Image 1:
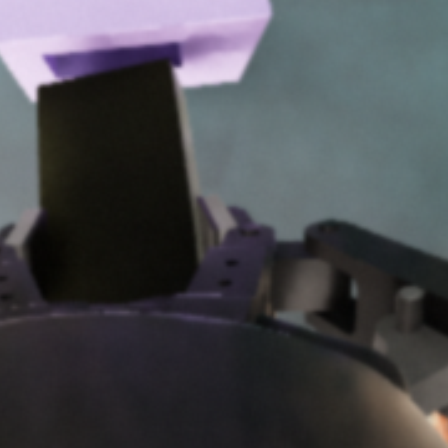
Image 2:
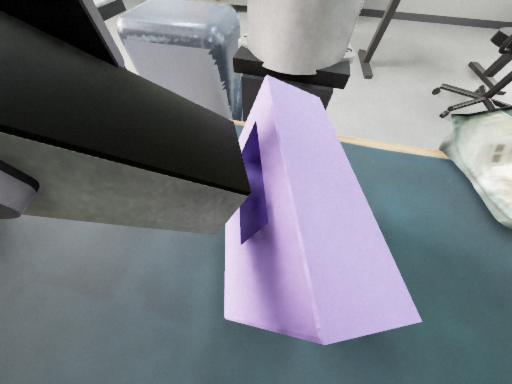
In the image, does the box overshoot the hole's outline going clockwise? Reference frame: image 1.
No.
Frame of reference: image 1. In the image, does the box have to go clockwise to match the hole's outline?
Yes.
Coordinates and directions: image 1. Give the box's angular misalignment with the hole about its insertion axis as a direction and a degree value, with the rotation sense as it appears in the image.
anticlockwise 14 deg
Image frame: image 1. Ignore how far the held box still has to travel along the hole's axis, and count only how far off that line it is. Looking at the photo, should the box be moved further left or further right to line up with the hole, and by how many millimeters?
Further right, 2 mm
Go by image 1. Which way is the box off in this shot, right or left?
It's off to the left.
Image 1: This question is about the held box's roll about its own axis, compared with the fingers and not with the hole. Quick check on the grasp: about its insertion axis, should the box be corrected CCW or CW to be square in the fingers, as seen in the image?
CW
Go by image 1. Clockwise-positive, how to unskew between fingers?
+14°
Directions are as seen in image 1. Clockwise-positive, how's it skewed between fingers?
-14°
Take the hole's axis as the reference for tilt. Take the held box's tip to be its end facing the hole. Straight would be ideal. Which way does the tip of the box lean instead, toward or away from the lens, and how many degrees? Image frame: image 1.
Away from the lens, 11°
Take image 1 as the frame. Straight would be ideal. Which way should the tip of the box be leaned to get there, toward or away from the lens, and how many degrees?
Toward the lens, 11°
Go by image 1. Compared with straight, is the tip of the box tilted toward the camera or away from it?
The tip is tilted 11° away from the camera.
